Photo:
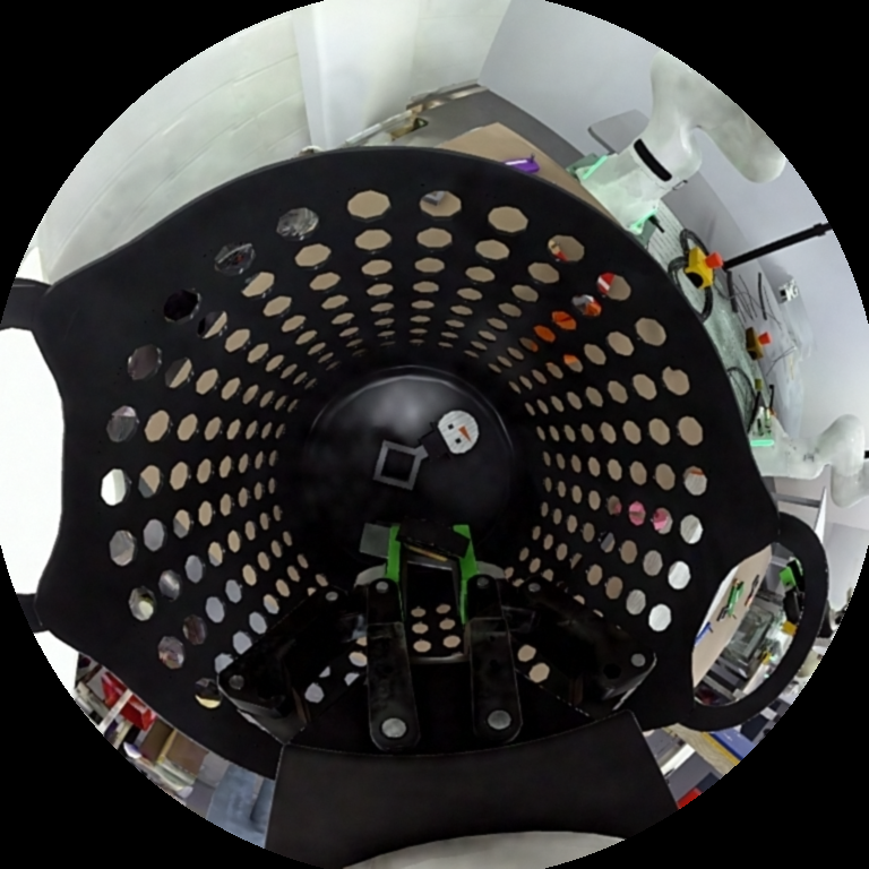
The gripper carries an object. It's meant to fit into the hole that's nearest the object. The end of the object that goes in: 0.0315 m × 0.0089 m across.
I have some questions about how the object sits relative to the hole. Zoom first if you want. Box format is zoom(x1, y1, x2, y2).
zoom(390, 480, 510, 600)
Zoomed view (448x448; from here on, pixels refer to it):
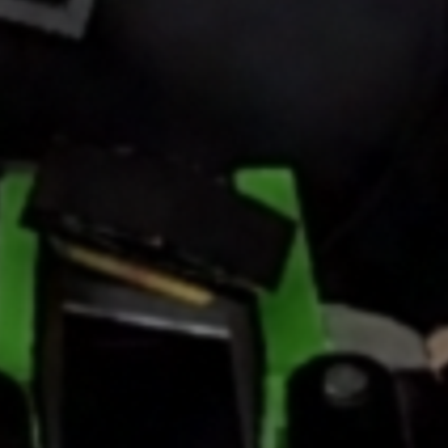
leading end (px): (145, 257)
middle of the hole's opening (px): (146, 260)
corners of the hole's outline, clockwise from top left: (48, 211), (255, 247), (246, 307), (37, 271)
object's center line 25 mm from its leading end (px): (152, 241)
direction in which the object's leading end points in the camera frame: [-0.05, 0.44, 0.90]
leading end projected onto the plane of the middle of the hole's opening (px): (143, 262)
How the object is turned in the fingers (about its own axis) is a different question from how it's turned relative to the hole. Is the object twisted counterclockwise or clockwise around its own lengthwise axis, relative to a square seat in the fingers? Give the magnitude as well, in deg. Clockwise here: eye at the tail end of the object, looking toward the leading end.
22° clockwise
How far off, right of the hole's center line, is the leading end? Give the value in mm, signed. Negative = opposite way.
-1
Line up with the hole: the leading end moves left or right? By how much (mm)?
1 mm right
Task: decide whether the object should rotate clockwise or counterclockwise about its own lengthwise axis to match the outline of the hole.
counterclockwise
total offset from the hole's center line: 1 mm
